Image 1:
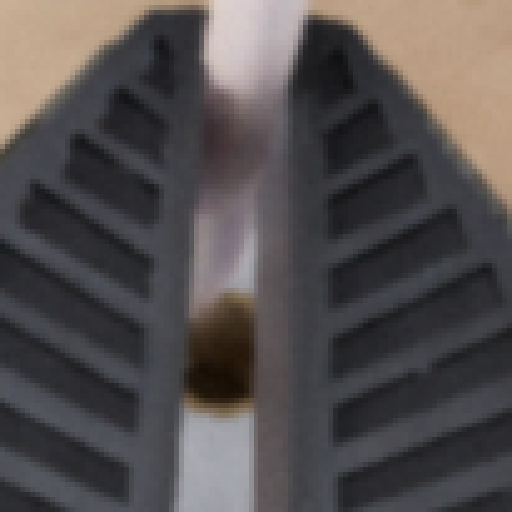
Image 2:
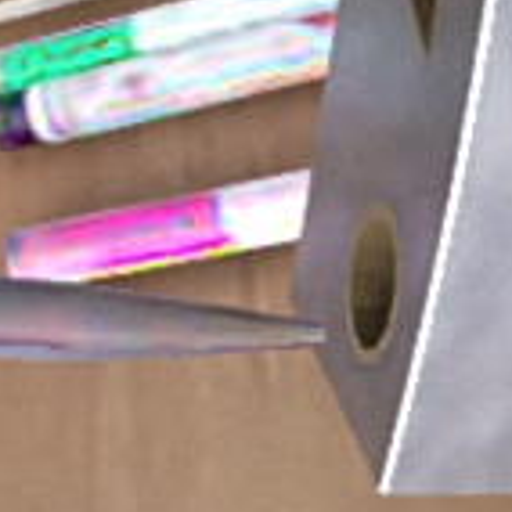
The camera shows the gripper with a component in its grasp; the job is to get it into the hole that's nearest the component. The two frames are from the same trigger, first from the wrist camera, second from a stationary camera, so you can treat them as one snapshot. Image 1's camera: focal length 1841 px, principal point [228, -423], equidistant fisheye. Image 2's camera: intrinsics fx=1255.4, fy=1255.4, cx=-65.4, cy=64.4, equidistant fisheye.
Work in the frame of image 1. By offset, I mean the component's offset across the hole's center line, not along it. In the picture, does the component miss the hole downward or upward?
It misses upward in the picture.
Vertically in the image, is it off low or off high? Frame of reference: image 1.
High
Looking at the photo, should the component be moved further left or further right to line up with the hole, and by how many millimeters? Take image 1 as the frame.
Further right, 3.0 mm
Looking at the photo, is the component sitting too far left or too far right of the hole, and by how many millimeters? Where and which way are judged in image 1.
Too far left, 3.0 mm
